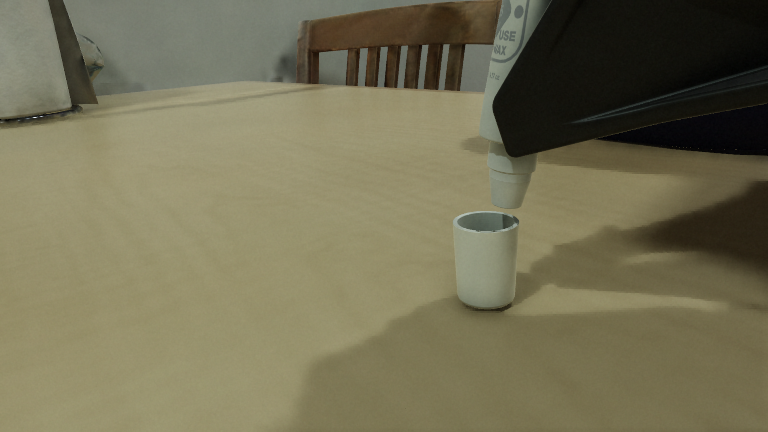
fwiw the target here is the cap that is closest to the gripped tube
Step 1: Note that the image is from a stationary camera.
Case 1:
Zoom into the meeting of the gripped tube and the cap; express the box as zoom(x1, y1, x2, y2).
zoom(430, 100, 620, 290)
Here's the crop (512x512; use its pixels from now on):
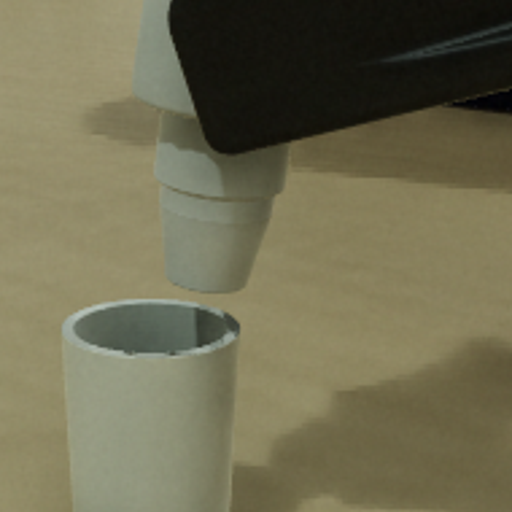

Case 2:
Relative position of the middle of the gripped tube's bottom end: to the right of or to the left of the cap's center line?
Right

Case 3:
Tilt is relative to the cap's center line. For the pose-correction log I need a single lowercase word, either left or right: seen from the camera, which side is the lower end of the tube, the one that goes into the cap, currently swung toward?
left
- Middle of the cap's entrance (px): (149, 327)
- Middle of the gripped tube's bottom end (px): (205, 284)
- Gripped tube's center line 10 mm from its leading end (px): (220, 169)
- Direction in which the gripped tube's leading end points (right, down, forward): [-0.04, 0.93, 0.36]
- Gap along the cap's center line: 4 mm
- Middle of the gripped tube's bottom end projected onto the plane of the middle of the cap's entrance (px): (204, 327)
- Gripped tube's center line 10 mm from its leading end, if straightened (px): (206, 167)
